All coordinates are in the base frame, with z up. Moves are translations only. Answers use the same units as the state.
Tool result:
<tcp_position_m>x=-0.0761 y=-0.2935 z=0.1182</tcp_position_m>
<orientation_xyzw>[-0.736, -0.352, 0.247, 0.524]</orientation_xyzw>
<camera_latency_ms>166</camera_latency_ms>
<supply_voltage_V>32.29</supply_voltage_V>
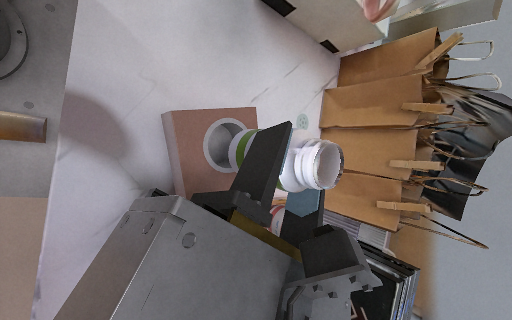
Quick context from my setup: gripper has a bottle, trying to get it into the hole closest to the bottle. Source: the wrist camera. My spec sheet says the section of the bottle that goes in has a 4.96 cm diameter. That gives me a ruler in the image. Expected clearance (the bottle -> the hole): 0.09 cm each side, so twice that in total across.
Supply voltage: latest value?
32.29 V
